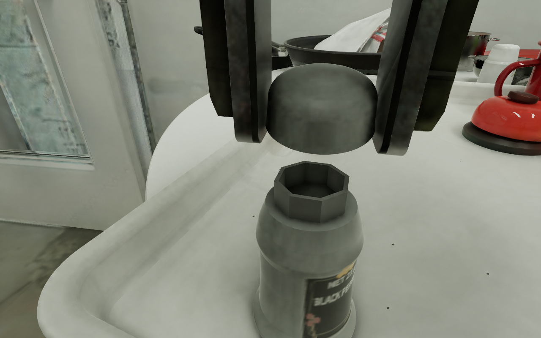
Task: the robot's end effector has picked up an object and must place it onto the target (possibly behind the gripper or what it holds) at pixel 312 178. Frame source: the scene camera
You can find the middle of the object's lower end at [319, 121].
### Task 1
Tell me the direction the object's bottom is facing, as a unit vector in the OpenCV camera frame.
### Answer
[0.03, 0.75, 0.66]
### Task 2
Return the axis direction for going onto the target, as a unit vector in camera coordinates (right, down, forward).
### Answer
[0.01, 0.87, 0.49]
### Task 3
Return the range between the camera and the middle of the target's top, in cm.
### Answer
9.6 cm
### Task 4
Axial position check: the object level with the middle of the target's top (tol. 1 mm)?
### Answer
No
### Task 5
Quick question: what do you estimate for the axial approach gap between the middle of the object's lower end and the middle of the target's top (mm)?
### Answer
20.4 mm
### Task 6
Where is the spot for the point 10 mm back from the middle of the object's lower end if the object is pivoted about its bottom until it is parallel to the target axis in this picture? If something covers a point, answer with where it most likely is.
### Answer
[321, 86]
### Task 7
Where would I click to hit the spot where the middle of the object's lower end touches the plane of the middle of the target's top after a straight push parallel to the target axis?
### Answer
[314, 181]
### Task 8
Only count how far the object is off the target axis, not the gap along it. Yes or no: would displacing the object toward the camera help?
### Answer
No
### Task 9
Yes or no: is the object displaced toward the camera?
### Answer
Yes
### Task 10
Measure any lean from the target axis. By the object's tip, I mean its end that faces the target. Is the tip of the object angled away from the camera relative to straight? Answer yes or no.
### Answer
yes
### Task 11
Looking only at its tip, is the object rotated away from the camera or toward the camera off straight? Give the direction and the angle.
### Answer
Away from the camera, 11.8°
